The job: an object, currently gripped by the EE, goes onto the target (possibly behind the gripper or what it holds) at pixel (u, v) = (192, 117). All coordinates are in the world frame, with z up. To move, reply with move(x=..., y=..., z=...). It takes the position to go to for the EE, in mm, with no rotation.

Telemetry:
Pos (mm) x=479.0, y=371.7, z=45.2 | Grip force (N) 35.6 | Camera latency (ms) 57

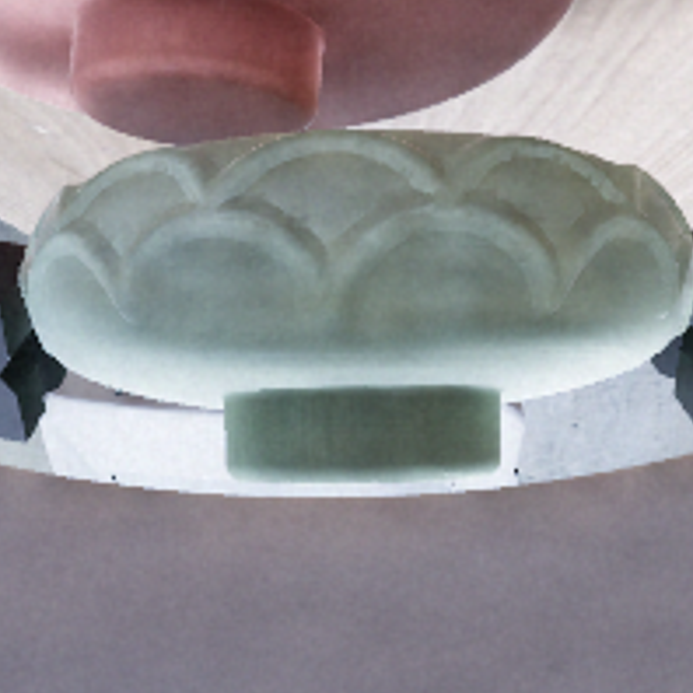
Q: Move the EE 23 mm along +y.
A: move(x=479.0, y=394.7, z=45.2)
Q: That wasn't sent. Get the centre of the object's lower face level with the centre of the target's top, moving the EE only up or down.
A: move(x=479.0, y=371.7, z=34.1)
